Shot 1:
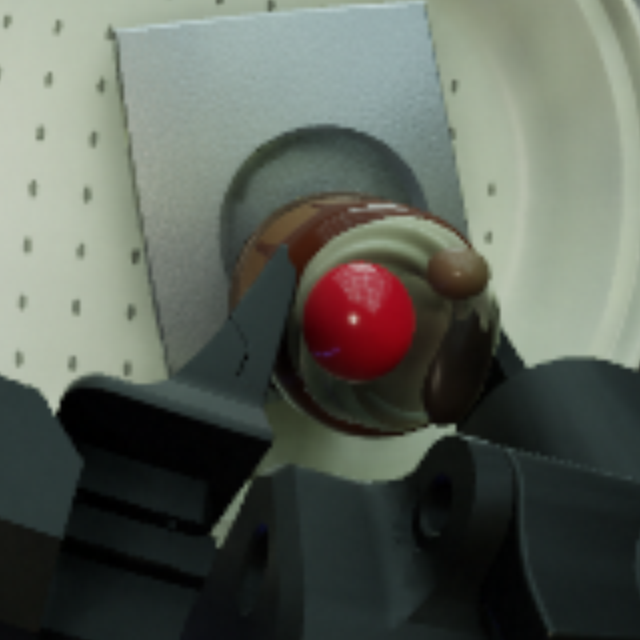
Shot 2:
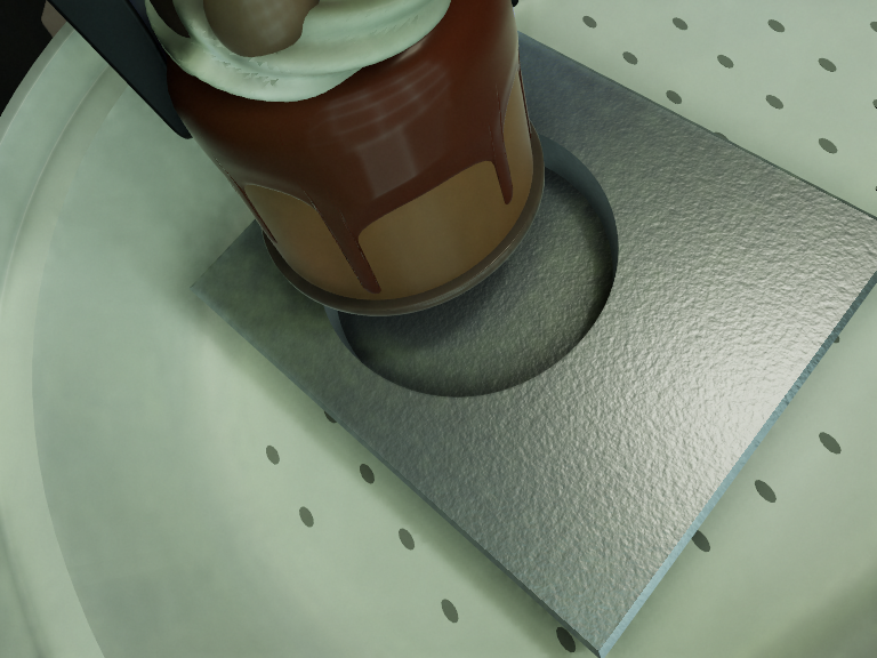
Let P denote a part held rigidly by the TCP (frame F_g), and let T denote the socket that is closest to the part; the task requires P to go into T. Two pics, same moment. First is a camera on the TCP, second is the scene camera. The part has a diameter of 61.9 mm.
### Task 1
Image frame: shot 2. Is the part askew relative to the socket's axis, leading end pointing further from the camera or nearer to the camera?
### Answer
Nearer
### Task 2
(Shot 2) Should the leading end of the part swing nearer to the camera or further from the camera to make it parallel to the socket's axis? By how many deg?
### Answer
5 degrees further
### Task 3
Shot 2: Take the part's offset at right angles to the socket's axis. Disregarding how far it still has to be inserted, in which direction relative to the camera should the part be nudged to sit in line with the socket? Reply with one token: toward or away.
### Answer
toward
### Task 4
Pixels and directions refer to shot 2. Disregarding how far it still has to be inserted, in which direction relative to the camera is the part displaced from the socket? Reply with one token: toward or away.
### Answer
away
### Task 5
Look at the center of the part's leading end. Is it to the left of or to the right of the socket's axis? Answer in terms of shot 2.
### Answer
Left
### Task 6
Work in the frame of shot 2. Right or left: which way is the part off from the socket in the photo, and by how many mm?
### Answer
Left, 8.2 mm
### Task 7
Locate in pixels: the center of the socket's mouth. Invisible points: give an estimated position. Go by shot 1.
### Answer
(329,234)
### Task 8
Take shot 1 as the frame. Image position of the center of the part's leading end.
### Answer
(338,300)
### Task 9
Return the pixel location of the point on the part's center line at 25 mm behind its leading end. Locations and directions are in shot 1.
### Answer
(363,311)
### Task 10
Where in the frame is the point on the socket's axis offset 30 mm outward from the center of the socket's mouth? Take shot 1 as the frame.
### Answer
(361,227)
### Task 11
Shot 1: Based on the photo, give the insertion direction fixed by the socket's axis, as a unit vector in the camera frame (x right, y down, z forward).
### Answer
[-0.33, 0.07, 0.94]
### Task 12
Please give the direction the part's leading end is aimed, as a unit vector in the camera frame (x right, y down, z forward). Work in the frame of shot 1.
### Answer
[-0.30, -0.02, 0.95]
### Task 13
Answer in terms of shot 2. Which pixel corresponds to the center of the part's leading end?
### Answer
(398,188)
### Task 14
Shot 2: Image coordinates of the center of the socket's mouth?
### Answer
(461,248)
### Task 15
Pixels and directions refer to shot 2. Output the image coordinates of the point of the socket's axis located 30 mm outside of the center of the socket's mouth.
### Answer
(437,166)
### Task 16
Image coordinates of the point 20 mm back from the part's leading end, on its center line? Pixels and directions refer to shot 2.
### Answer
(371,122)
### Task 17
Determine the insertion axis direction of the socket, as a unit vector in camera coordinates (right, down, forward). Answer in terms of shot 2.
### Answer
[0.17, 0.33, 0.93]
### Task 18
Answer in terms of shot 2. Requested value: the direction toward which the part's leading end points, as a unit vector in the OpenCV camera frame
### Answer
[0.19, 0.41, 0.89]
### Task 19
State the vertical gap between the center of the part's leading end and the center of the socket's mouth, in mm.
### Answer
3.7
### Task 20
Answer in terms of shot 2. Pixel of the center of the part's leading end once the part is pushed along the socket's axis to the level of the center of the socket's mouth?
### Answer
(402,197)
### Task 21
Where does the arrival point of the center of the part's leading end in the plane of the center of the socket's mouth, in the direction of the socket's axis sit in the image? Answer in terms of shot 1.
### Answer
(335,299)
